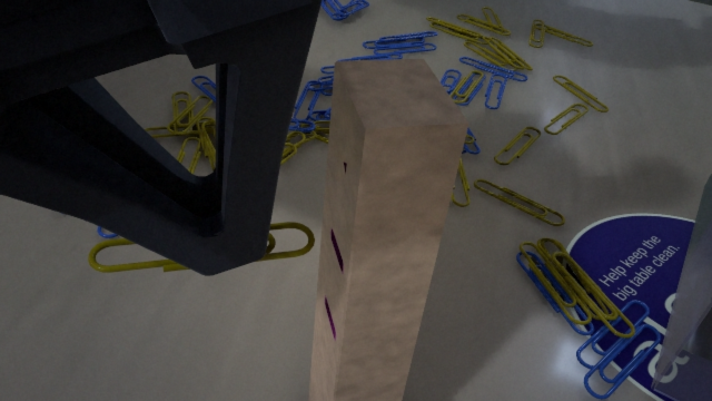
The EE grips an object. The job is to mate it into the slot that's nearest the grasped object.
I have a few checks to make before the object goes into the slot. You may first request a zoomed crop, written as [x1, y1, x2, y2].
[260, 180, 390, 310]
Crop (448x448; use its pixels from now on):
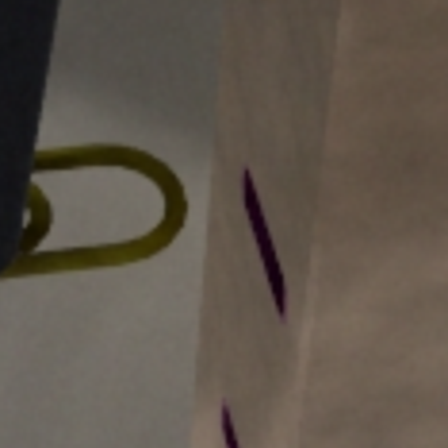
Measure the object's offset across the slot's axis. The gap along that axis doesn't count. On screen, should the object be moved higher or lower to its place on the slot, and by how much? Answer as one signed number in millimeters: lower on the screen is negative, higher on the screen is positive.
-3.6 mm
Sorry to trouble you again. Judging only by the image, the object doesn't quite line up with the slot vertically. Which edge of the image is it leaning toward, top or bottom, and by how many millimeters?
Top, 3.6 mm
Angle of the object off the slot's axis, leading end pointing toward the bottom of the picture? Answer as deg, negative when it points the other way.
0
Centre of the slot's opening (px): [263, 240]
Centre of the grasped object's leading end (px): [185, 195]
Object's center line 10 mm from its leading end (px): [42, 210]
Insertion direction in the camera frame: [0.97, -0.08, 0.24]
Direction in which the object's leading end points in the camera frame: [0.96, -0.09, 0.26]
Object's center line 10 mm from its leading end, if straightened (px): [41, 209]
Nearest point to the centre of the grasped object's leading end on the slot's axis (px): [194, 247]
